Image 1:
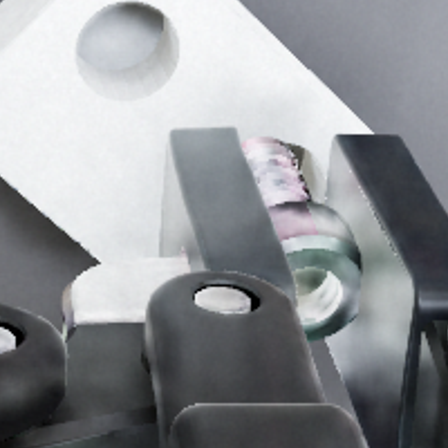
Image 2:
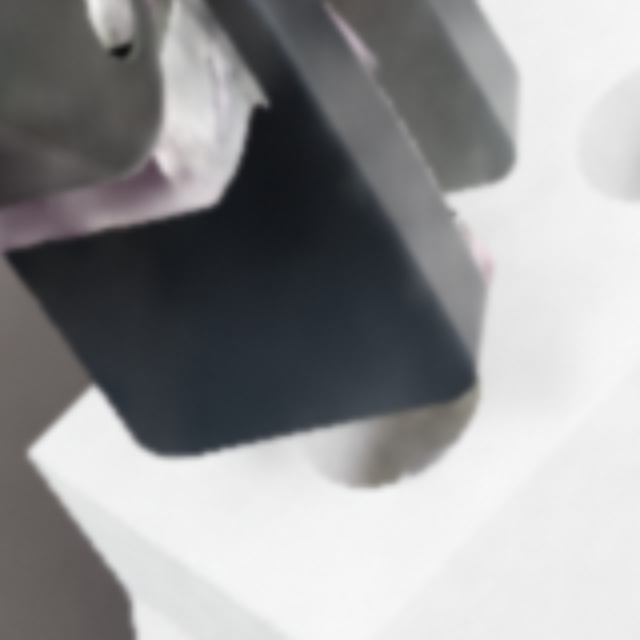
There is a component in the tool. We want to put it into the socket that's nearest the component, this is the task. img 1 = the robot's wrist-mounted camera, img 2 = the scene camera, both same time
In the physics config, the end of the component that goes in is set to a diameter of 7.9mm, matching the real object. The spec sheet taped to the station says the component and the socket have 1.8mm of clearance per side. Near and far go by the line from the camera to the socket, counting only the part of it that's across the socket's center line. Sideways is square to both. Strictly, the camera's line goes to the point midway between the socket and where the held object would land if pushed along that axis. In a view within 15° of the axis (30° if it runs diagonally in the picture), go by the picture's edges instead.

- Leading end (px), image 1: (259, 167)
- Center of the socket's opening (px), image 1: (276, 189)
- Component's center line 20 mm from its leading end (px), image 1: (298, 274)
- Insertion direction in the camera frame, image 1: [-0.08, -0.38, 0.92]
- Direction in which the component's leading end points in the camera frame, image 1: [-0.06, -0.52, 0.85]
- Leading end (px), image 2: (436, 292)
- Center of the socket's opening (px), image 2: (390, 410)
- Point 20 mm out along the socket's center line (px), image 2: (252, 201)
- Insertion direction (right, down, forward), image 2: [0.40, 0.62, 0.68]
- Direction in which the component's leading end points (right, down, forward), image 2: [0.54, 0.59, 0.61]
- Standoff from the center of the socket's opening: 5 mm
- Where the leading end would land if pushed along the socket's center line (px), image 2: (471, 347)
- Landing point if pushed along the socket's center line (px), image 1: (249, 149)
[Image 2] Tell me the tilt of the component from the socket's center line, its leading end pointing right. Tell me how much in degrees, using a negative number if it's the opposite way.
7.6
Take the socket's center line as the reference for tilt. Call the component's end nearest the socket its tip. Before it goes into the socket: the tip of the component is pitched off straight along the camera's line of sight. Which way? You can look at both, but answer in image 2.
Toward the lens
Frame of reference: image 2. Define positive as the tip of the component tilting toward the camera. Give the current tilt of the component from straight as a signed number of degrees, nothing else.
4.9
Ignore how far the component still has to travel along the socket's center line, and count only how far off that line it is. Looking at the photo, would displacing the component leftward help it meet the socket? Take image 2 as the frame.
Yes
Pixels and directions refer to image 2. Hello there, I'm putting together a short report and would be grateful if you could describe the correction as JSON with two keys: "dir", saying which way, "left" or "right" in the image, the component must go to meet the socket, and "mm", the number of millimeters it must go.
{"dir": "left", "mm": 6}
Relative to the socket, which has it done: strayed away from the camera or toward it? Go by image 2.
away
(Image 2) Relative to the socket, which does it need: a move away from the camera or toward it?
toward
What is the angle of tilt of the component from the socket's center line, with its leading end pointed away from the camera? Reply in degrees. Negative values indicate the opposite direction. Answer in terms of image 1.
-7.4
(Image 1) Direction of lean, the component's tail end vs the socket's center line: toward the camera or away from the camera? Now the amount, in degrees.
Away, 7.4 deg
